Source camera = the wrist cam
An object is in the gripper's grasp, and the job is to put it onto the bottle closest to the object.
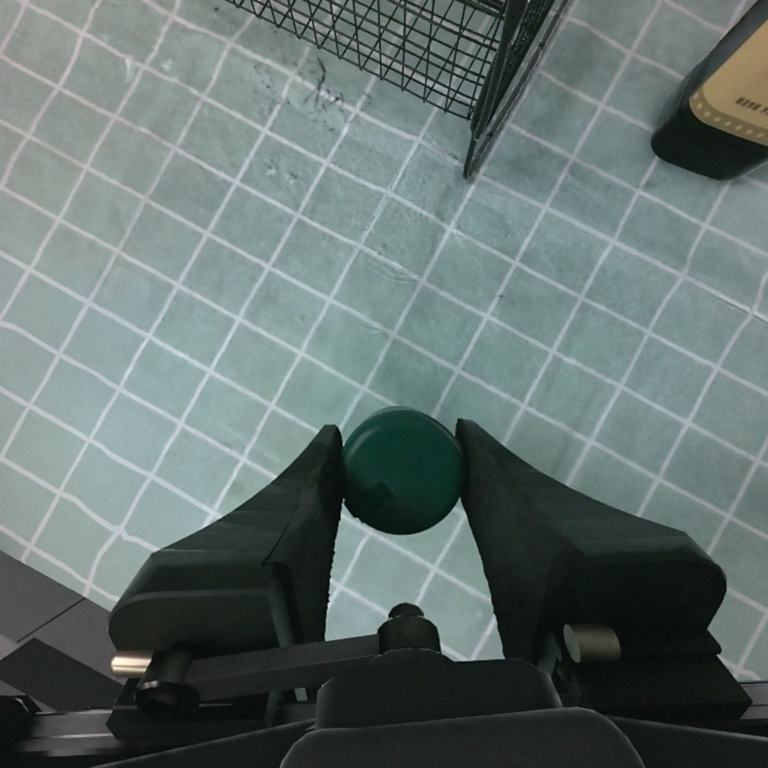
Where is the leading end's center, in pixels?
(398,452)
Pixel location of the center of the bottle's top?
(394,492)
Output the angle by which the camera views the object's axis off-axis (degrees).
17°
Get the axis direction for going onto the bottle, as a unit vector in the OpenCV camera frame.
[0.03, 0.03, 1.00]
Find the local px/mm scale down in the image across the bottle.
2.8
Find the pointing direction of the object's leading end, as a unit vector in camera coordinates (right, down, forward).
[0.02, -0.11, 0.99]
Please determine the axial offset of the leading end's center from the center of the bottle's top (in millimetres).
3.1 mm
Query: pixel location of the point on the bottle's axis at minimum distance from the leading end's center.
(394,494)
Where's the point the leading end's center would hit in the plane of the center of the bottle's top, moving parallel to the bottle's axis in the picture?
(398,451)
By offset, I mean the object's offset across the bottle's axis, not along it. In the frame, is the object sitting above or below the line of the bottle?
Above
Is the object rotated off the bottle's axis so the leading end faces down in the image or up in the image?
up
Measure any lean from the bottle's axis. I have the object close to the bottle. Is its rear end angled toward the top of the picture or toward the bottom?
Bottom
